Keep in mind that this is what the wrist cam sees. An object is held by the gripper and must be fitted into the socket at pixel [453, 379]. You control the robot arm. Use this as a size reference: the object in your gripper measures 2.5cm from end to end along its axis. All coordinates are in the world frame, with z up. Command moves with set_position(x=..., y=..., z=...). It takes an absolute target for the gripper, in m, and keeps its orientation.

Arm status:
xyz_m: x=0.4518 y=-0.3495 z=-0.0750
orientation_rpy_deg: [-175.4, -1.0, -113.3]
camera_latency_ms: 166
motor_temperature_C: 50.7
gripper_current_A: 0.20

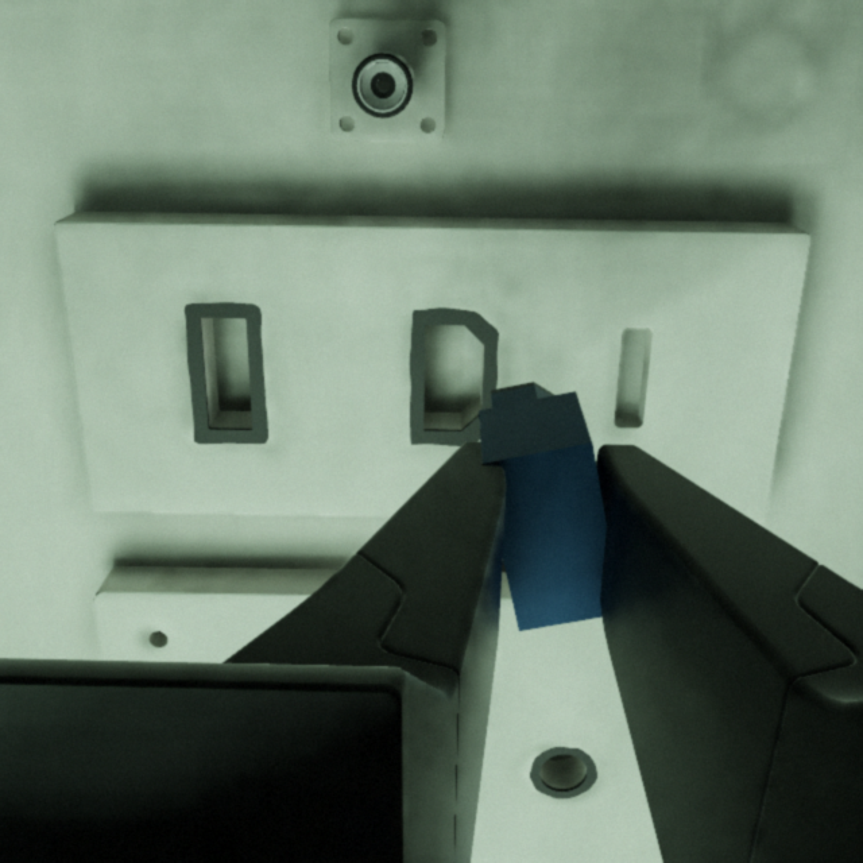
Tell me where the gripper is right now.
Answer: x=0.4518 y=-0.3495 z=-0.0750
